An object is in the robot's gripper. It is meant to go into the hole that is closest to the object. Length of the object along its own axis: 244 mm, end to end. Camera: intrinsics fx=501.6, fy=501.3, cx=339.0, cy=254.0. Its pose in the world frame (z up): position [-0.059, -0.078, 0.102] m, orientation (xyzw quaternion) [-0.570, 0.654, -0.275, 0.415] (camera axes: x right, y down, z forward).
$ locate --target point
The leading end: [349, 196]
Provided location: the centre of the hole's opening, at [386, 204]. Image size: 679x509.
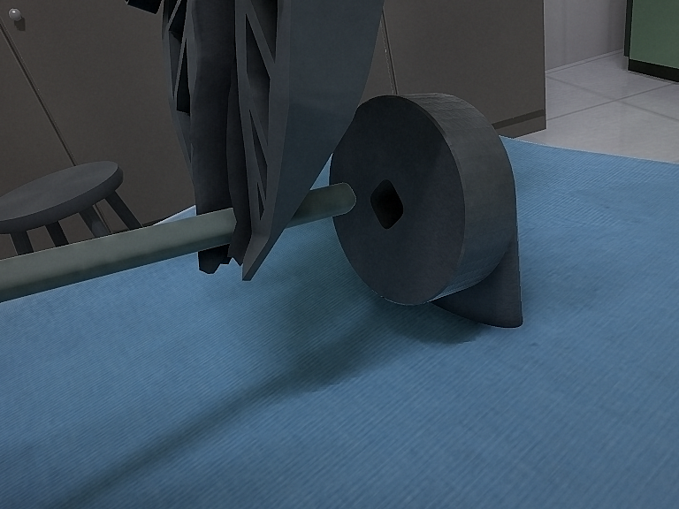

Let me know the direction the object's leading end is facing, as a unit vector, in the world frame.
[0.59, -0.77, -0.25]
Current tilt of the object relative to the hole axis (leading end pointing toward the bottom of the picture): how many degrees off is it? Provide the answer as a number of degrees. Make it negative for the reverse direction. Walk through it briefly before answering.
Leading end at [349, 196]
50 mm back along its center line: [155, 243]
If it were straight, that would be at [152, 231]
The difference has a component of 12.9 px toward the bottom of the picture
At about 4.9 px/mm, that's 12.9 / 4.9 = 2.6 mm
Its back end leans asin(2.6 / 50) = 3° that way, so its leading end points toward the top of the picture
Answer: -3
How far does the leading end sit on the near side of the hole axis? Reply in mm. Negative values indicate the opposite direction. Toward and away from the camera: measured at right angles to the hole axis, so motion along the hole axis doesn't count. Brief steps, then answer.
Leading end at [349, 196], hole at [386, 204]
Gap along the axis ≈ 13.6 mm
Pushed straight in, it lands at [389, 189]
Its miss has a component of 5.4 px to the near side
Scale that way ≈ 2.31 px/mm
Offset = 5.4 / 2.31 = 2.3 mm
Answer: 2.3
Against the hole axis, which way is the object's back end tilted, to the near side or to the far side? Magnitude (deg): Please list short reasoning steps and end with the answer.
Leading end at [349, 196]
50 mm back along its center line: [155, 243]
If it were straight, that would be at [152, 231]
The difference has a component of 0.6 px to the near side
At about 1.18 px/mm, that's 0.6 / 1.18 = 0.5 mm
Its back end leans asin(0.5 / 50) = 1° that way, so its leading end points to the far side
Answer: near side, 1°
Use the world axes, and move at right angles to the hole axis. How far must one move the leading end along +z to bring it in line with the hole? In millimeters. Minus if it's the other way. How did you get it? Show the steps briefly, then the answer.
Move toward the bottom of the picture ≈ 3.8 mm, along [-0.43, 0.03, -0.90]
Move to the far side ≈ 2.3 mm, along [0.71, 0.63, -0.31]
z: 3.8 × -0.9 + 2.3 × -0.31 = -4.1 mm
Answer: -4.1
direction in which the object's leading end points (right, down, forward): [0.80, -0.25, 0.54]
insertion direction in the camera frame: [0.82, -0.20, 0.54]
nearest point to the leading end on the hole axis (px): [346, 212]
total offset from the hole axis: 4.5 mm
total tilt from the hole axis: 3°
